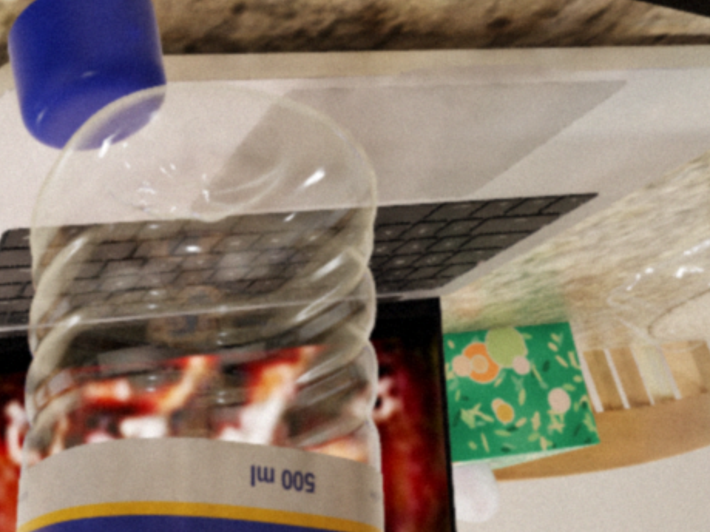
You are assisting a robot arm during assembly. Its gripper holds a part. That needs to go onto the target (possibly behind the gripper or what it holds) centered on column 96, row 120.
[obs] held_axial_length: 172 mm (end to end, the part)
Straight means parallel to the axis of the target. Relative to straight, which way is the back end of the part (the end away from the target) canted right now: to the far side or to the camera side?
Camera side

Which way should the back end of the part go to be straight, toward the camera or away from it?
Away from the camera, by 6.8°.

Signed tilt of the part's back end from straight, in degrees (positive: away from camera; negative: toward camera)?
-6.8°

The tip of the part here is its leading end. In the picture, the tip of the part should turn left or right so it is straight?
left

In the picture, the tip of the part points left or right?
right

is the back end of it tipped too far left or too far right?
left

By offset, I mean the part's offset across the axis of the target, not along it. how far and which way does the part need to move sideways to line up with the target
17.4 mm left
